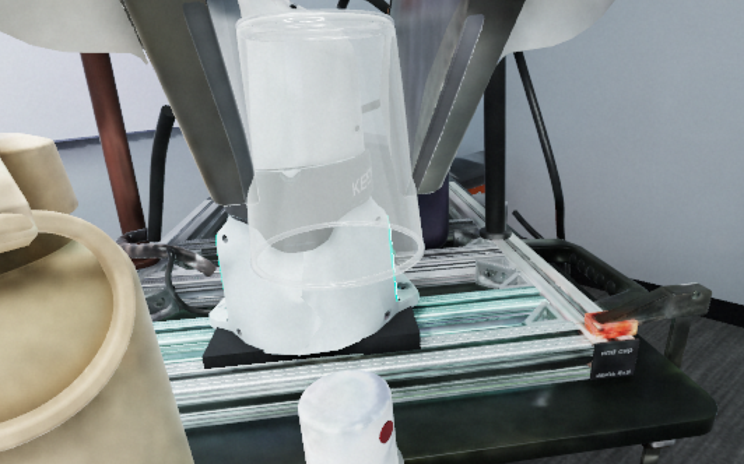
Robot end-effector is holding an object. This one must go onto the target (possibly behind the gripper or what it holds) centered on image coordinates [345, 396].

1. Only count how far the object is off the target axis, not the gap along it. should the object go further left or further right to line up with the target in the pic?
further left

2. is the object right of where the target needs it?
yes

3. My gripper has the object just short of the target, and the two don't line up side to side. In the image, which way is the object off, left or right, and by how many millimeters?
Right, 1.8 mm

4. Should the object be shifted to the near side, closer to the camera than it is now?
No

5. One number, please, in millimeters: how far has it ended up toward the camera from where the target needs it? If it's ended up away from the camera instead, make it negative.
+1.5 mm

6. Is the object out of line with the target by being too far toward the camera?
Yes
